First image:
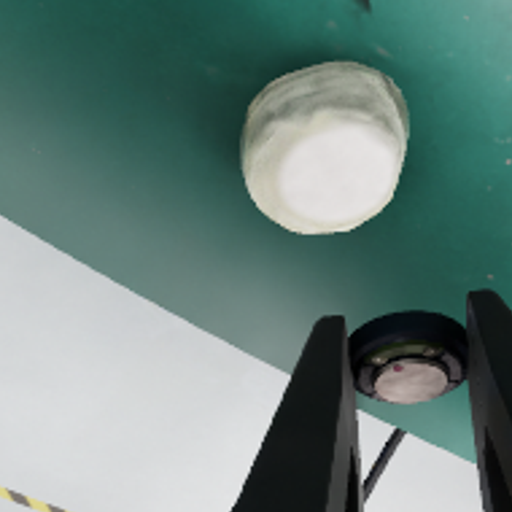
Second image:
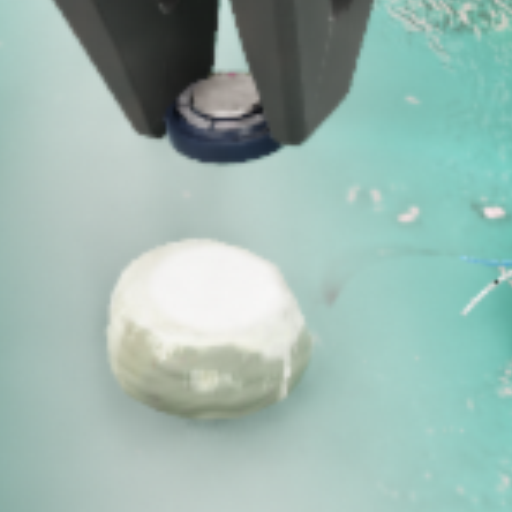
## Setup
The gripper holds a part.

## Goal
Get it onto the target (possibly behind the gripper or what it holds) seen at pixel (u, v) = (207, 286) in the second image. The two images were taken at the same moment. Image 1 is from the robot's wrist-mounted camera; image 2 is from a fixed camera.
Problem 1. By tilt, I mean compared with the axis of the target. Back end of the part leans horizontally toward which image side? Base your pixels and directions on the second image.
Left
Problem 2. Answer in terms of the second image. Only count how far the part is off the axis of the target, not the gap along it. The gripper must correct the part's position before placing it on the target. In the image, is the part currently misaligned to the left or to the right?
To the right
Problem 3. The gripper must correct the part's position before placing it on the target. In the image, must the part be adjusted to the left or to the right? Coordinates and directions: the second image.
To the left
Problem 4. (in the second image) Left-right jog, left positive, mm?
2 mm
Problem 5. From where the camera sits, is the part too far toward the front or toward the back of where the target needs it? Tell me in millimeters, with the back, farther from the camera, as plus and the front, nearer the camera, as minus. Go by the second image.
-5 mm
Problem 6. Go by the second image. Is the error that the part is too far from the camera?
No
